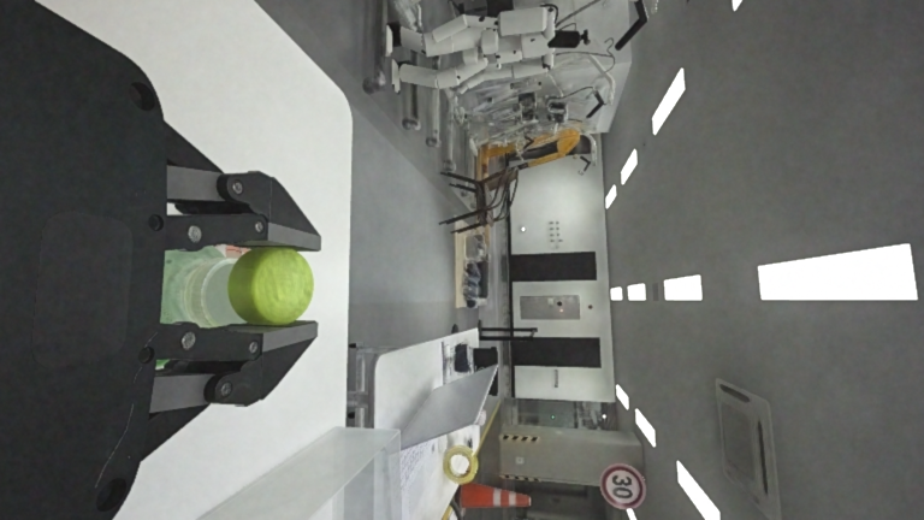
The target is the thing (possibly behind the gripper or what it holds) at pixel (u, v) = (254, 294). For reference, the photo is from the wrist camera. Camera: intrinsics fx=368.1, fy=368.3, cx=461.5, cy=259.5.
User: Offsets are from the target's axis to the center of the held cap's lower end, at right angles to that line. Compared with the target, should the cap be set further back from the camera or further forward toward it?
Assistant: Further back
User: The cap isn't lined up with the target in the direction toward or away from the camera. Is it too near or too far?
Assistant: Too near
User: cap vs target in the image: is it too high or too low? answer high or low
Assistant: high
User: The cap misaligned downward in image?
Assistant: No
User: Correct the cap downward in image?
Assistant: Yes
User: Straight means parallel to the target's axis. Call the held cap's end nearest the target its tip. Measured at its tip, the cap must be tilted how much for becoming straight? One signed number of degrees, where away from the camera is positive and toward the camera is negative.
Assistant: -10.1°
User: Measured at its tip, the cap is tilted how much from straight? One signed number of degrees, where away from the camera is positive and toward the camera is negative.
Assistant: +10.1°
